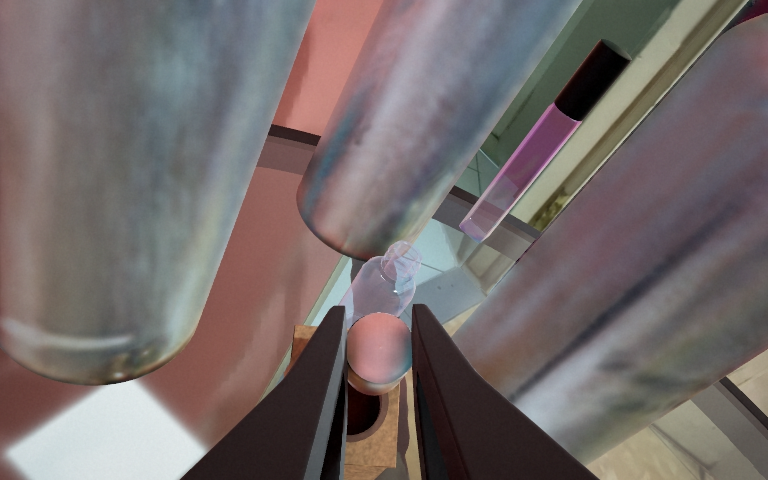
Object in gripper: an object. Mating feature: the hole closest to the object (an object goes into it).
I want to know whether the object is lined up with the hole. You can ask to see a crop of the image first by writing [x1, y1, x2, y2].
[290, 270, 480, 460]
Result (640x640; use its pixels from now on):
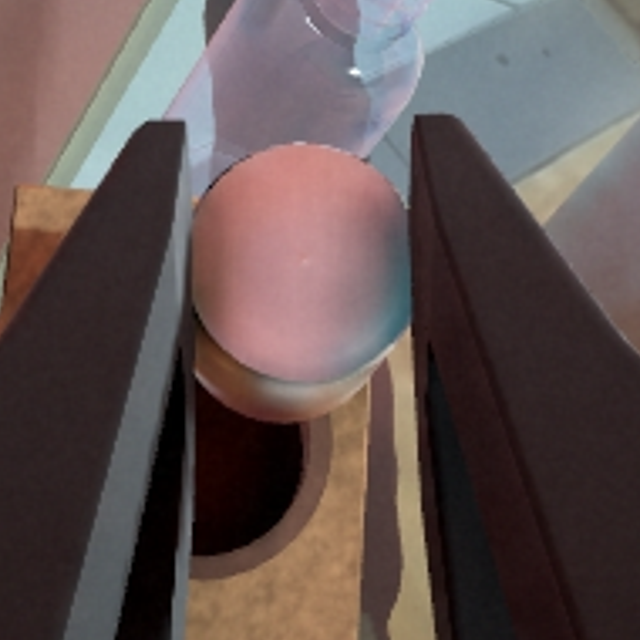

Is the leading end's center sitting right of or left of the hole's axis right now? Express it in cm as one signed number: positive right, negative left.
0.62

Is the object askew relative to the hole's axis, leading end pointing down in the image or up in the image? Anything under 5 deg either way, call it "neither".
neither

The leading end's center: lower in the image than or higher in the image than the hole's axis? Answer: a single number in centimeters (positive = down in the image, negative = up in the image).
-0.82
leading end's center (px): [282, 315]
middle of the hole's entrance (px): [202, 441]
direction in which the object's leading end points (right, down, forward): [-0.08, 0.38, 0.92]

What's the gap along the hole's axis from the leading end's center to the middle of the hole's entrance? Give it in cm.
Unclear when looking along the axis: about 0.50 to 2.20 cm. A side view would help.
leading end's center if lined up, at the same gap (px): [201, 422]
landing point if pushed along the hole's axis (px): [274, 344]
